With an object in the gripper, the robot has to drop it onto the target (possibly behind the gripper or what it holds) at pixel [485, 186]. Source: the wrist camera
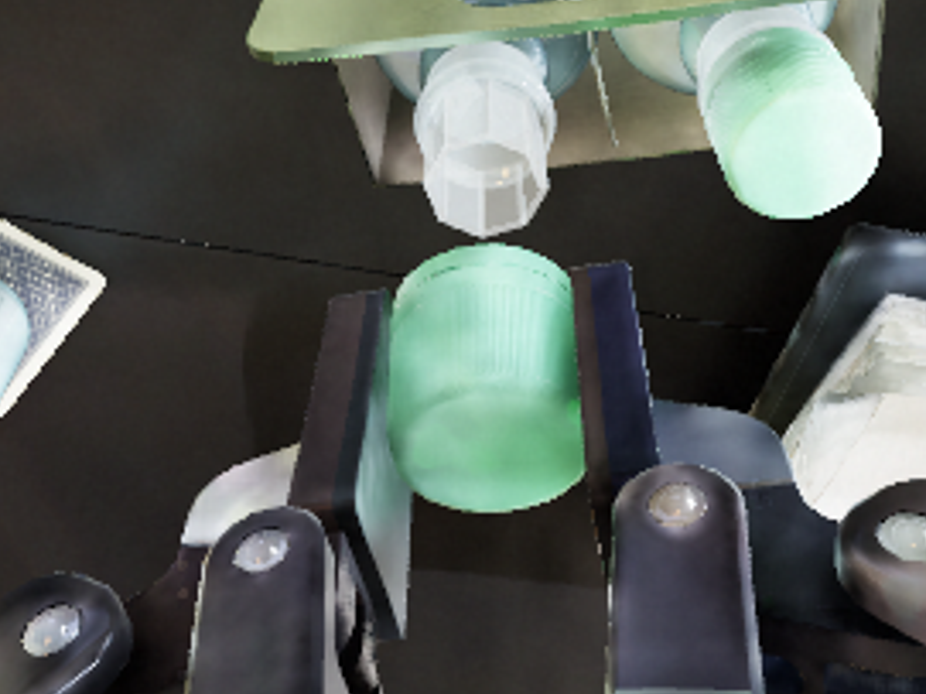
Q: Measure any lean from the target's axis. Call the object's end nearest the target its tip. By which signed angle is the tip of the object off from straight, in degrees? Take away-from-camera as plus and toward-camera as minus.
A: -6.1°
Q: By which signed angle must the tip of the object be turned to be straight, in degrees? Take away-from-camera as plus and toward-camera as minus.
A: +6.1°
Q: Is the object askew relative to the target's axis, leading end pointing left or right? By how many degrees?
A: Left, 1.0°
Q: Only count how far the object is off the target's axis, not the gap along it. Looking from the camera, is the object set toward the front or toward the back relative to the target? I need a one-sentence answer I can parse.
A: It is set toward the front.
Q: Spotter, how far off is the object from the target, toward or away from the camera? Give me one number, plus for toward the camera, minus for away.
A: +5.6 mm
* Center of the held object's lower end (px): (487, 314)
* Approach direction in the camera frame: [-0.01, -0.56, 0.83]
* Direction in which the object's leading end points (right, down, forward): [-0.03, -0.64, 0.77]
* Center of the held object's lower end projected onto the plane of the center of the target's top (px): (484, 157)
